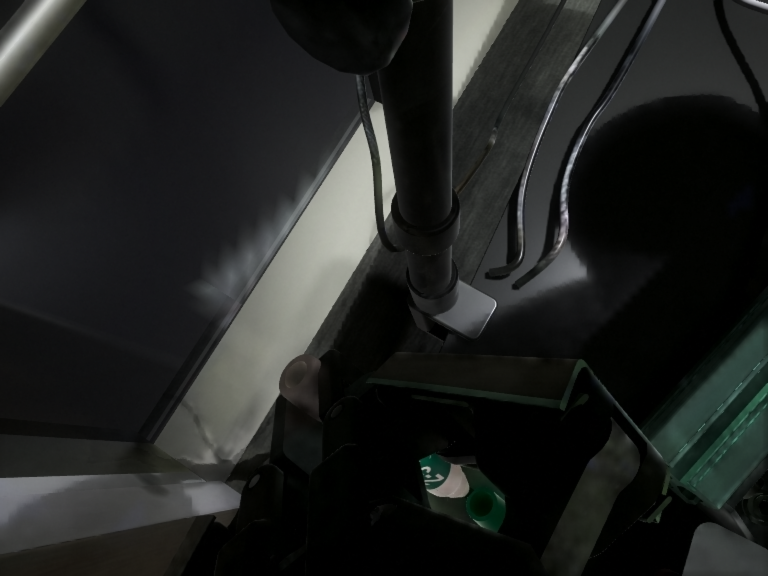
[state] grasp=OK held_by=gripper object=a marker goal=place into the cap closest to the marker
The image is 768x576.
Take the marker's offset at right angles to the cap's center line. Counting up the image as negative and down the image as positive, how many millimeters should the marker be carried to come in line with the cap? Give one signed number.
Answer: -6.8 mm

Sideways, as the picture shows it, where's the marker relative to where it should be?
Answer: Too far right

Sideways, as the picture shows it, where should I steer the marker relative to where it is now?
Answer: Further left

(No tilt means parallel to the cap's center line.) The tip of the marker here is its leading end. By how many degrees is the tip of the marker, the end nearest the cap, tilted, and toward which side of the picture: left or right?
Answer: 3.5° to the right

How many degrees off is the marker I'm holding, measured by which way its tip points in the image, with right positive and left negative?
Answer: 3.5°

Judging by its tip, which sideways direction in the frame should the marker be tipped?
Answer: Left
